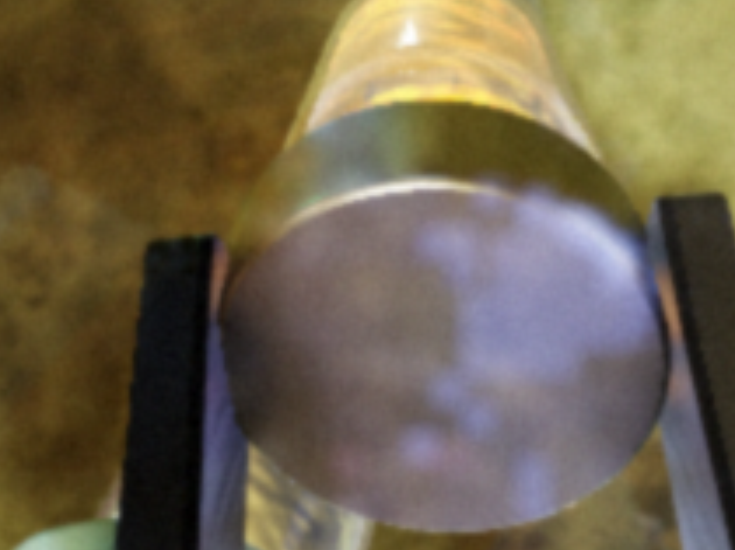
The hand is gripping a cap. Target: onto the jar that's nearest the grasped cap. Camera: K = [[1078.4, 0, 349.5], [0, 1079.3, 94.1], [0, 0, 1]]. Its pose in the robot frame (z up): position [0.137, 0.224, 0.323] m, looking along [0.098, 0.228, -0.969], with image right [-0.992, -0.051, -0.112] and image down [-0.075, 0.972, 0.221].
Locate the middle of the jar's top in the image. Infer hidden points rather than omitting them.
(438,253)
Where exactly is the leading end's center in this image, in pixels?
(436,286)
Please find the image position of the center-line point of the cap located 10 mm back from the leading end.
(434,351)
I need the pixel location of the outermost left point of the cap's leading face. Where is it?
(223,269)
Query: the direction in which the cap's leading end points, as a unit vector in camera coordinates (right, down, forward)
[0.09, -0.48, 0.87]
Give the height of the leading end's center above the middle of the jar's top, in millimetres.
8.2 mm
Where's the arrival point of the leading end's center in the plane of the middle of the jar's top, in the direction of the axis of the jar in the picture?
(439,258)
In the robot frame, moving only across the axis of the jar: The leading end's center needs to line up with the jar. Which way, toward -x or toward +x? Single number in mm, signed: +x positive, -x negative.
0.1
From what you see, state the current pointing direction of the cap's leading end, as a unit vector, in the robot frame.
[0.03, -0.27, -0.96]
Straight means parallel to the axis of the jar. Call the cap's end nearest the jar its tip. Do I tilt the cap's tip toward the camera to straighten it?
No.
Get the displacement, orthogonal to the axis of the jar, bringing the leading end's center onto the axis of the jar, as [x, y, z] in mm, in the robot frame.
[0.1, -0.6, 0.0]
